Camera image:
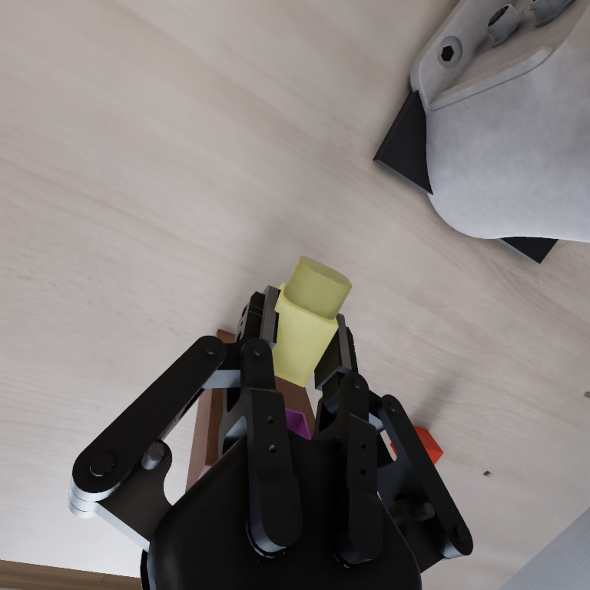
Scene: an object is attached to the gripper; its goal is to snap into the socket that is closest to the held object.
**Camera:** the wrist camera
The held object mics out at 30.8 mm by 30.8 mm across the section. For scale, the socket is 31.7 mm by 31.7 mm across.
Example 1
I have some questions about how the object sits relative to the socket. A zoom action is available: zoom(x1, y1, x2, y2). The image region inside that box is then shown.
zoom(100, 170, 430, 500)
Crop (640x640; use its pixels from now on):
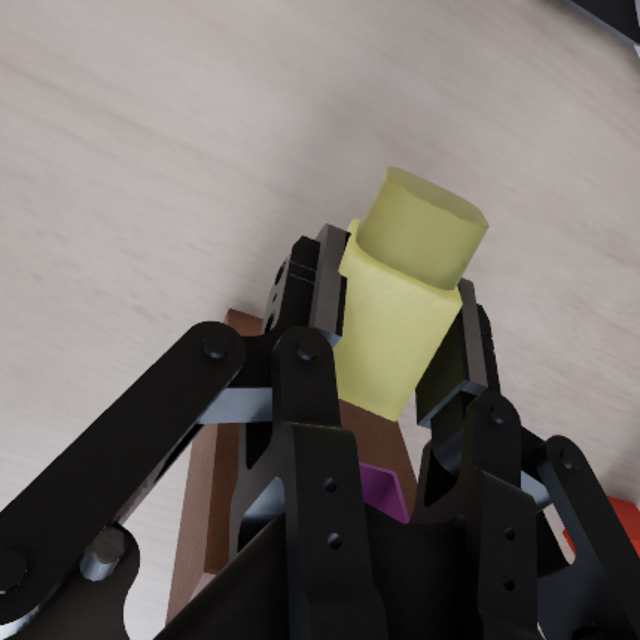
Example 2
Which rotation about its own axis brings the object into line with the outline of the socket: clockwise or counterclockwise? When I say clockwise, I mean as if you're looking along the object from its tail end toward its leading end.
counterclockwise
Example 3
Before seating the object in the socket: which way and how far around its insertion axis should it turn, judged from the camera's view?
counterclockwise 11°
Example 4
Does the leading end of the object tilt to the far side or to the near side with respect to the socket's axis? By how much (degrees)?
0 degrees
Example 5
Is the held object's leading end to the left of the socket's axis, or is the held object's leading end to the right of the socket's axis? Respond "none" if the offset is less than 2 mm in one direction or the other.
left
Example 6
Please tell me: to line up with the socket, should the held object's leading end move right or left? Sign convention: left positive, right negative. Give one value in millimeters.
-20
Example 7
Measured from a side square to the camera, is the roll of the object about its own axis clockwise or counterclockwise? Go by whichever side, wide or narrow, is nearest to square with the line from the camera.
counterclockwise
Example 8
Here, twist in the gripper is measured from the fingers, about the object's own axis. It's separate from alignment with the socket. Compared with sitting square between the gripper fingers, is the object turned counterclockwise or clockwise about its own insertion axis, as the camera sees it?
Clockwise
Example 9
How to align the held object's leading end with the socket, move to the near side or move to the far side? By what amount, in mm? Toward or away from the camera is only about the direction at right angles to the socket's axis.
far side, 5 mm
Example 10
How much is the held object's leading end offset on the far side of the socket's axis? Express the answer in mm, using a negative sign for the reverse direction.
-5
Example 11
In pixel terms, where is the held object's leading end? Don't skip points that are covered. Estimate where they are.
[345, 370]
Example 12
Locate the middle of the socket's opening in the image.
[356, 498]
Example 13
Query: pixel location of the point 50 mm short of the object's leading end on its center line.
[428, 212]
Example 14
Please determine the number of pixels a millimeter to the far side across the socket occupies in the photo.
2.1
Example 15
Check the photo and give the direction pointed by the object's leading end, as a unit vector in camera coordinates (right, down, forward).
[-0.44, 0.86, 0.27]
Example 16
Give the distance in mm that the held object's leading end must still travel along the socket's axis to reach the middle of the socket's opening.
37 mm
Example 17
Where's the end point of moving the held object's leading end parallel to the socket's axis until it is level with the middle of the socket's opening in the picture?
[291, 473]
